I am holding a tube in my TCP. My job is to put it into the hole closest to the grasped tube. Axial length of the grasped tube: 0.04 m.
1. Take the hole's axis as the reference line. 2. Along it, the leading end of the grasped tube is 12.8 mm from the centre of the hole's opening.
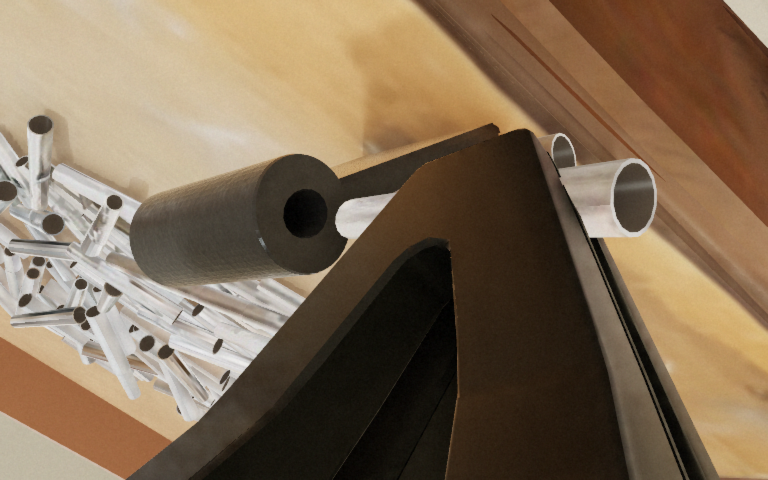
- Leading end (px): [353, 218]
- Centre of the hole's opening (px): [306, 213]
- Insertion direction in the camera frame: [-0.70, 0.09, 0.70]
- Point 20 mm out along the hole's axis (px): [404, 194]
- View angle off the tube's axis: 38.9°
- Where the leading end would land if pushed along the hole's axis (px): [293, 229]
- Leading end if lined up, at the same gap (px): [366, 201]
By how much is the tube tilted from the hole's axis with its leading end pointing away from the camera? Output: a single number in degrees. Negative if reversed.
4.3
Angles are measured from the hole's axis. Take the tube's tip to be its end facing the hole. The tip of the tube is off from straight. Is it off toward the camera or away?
away
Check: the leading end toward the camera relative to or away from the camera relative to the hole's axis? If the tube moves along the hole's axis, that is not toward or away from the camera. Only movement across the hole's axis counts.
Toward
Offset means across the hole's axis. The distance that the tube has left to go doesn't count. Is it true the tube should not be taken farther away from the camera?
No
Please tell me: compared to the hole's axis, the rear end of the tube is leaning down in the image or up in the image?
Down
